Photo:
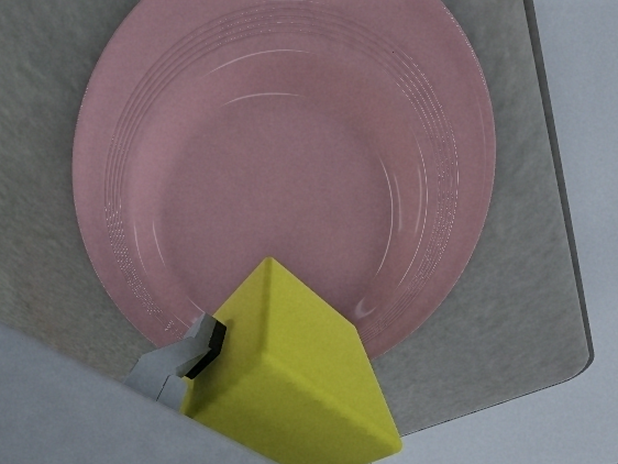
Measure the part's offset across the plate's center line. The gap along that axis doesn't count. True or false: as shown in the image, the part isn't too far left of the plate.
False

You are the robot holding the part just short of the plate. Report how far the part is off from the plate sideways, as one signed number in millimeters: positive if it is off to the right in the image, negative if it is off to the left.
-2 mm

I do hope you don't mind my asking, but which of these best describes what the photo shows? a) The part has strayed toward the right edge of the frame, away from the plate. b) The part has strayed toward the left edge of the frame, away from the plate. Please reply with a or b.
b

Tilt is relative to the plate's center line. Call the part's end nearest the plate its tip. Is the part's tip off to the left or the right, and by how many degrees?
The right, 2°

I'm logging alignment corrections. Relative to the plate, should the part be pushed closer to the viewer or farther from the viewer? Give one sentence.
It should be pushed closer to the viewer.

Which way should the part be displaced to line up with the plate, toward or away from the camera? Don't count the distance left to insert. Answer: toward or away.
toward
